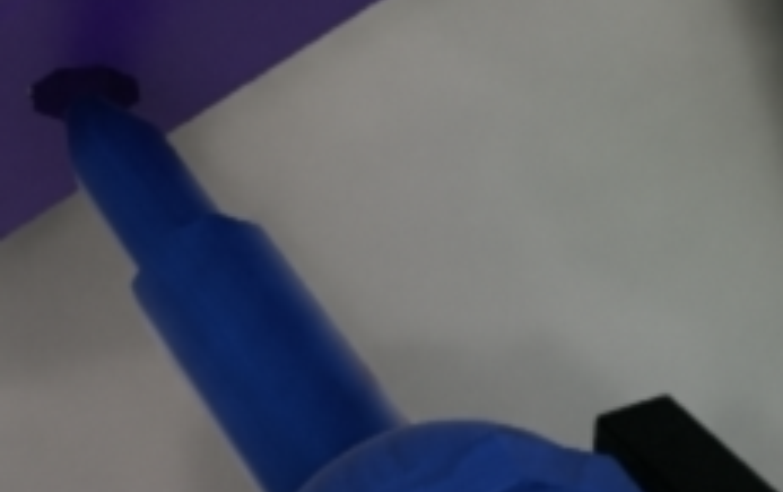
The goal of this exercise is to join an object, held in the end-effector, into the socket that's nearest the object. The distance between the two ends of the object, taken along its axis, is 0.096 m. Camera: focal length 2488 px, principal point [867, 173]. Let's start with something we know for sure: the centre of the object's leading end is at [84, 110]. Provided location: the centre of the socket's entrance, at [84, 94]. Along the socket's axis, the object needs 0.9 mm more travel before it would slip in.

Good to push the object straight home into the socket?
No. Swing the object's back end 18.8° left and 22.8° farther from the camera, pivoting on its leading end. Shift the object 1.5 mm closer to the camera. Then push it straight in.
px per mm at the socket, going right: 10.5
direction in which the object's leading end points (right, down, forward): [-0.57, -0.55, 0.61]
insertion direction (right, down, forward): [-0.21, -0.86, 0.46]
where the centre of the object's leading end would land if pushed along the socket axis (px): [83, 102]
